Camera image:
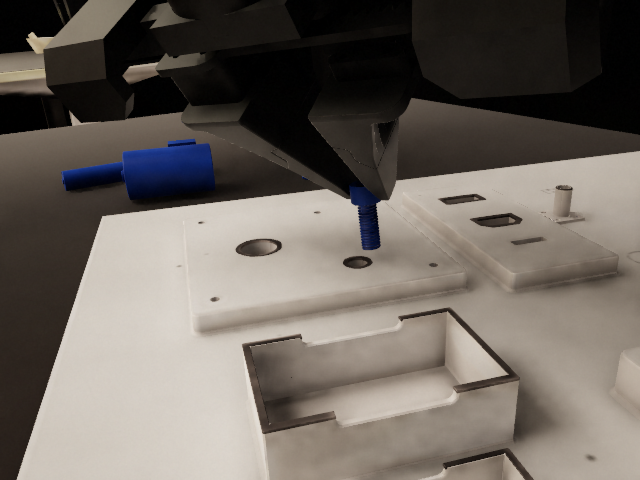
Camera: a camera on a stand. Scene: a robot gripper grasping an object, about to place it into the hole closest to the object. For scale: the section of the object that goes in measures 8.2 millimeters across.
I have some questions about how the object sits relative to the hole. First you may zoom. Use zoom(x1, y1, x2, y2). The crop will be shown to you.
zoom(310, 160, 430, 280)
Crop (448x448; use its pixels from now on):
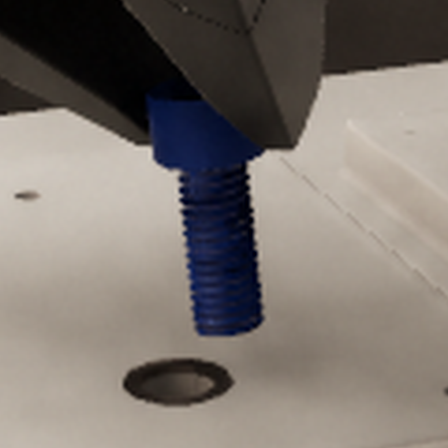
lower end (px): x=229, y=324
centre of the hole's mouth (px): x=177, y=381
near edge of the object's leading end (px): x=229, y=337
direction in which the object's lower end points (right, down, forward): [0.13, 0.94, 0.32]
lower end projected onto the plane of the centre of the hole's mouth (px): x=229, y=367
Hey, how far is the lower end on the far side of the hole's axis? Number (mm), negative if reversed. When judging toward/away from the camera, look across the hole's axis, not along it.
3.7
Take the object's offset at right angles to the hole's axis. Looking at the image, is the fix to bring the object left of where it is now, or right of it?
The fix is to bring it left.
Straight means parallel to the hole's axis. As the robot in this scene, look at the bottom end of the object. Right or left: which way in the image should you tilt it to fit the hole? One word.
left
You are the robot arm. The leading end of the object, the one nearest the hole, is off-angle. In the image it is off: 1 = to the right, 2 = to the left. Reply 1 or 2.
1
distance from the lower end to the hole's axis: 7.1 mm
